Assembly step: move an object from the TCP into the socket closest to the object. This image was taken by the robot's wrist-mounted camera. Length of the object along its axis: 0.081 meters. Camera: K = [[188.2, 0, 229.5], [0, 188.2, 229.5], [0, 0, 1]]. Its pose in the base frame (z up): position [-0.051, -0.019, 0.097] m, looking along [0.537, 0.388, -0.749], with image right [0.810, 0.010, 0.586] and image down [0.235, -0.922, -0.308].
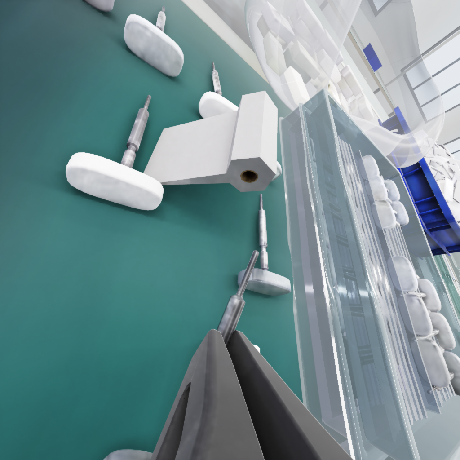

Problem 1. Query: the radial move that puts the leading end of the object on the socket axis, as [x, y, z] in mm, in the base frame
[-7.6, 1.1, 0.2]
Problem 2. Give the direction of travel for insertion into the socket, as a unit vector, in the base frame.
[0.14, 0.99, 0.00]
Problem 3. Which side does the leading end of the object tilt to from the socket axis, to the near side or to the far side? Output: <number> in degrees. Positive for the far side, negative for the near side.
-9
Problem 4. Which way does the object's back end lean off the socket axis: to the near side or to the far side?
Far side
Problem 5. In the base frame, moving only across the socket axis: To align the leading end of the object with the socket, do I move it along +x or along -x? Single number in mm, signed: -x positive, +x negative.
7.6
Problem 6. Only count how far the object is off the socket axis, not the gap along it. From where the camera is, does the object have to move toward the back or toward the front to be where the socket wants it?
front
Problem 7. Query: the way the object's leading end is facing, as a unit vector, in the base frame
[0.27, 0.92, 0.30]
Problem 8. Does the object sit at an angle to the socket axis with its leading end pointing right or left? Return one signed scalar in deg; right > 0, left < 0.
17
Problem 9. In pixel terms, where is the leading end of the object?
[256, 250]
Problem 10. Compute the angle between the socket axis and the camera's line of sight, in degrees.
46
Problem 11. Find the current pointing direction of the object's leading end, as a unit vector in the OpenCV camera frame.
[0.40, -0.87, 0.28]
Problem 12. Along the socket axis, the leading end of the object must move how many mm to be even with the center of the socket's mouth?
33.1 mm
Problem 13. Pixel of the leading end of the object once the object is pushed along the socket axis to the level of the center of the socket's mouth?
[261, 185]
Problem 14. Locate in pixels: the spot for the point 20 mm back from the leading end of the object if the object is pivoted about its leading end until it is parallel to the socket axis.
[253, 306]
